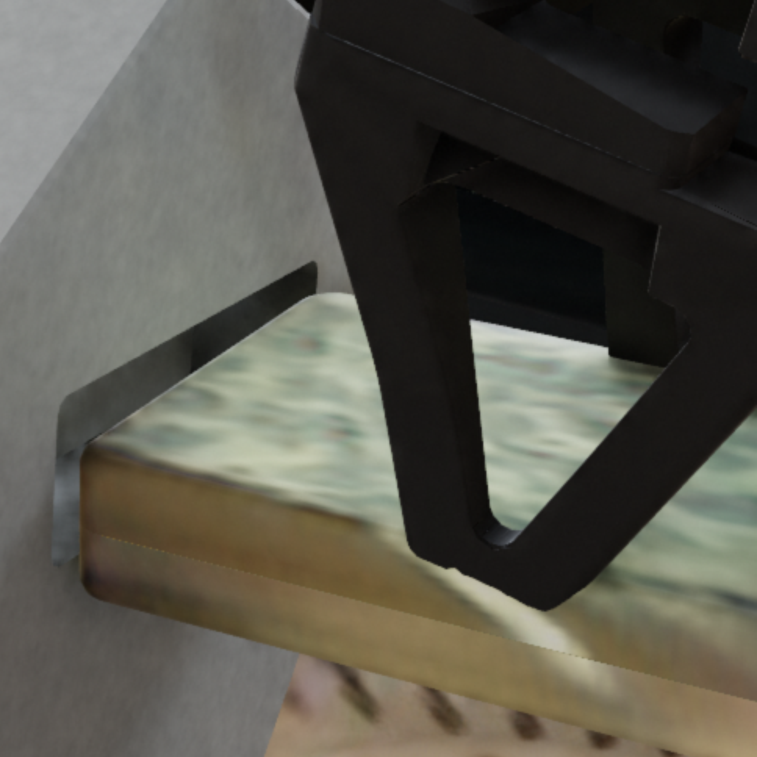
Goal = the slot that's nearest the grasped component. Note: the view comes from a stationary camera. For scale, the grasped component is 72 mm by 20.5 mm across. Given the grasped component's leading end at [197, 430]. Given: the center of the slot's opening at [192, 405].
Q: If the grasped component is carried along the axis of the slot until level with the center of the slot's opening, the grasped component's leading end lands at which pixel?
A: [191, 429]
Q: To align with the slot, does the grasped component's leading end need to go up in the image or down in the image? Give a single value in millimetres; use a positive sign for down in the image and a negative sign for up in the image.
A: -3.3
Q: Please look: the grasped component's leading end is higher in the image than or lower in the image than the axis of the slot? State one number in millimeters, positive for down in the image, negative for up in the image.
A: 3.3
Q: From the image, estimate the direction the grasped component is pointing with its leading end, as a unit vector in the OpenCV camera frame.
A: [-0.87, -0.20, 0.45]
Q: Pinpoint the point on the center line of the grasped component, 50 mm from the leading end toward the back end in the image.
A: [531, 508]
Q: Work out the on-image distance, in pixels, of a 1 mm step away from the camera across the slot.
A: 3.1
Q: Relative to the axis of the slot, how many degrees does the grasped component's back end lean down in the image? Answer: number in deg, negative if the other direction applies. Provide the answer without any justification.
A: -0.4
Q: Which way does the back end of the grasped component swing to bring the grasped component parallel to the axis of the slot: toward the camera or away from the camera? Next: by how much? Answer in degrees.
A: away, 0.9°
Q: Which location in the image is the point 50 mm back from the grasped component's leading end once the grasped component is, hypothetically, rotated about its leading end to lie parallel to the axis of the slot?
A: [532, 512]
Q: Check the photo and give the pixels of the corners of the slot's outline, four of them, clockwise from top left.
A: [58, 400], [318, 257], [307, 409], [50, 572]
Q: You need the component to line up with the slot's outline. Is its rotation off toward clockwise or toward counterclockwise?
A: It's off toward counterclockwise.
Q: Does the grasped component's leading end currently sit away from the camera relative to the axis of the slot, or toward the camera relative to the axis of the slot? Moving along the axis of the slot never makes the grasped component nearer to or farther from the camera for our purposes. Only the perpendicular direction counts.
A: away
